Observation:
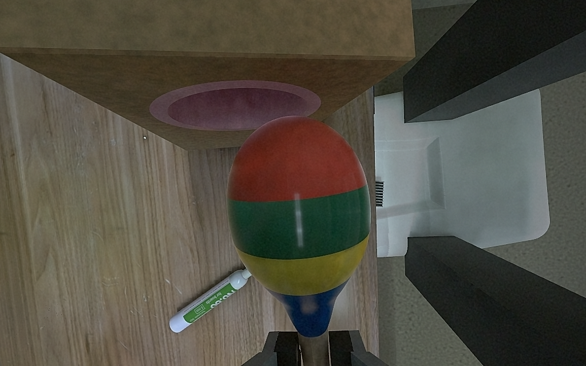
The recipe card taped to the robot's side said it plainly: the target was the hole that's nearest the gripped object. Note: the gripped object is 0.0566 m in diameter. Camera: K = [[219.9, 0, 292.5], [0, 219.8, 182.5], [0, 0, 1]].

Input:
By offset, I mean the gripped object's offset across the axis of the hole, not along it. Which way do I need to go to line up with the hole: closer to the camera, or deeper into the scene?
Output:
Deeper into the scene.
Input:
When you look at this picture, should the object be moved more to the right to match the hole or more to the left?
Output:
left
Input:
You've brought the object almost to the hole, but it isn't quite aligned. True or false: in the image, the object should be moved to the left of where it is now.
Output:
True
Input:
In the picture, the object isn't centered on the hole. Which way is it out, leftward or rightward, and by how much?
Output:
Rightward, 18.9 mm
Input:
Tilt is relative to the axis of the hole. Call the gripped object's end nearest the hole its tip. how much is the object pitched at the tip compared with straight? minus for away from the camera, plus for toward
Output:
+6°
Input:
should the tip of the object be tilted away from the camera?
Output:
yes
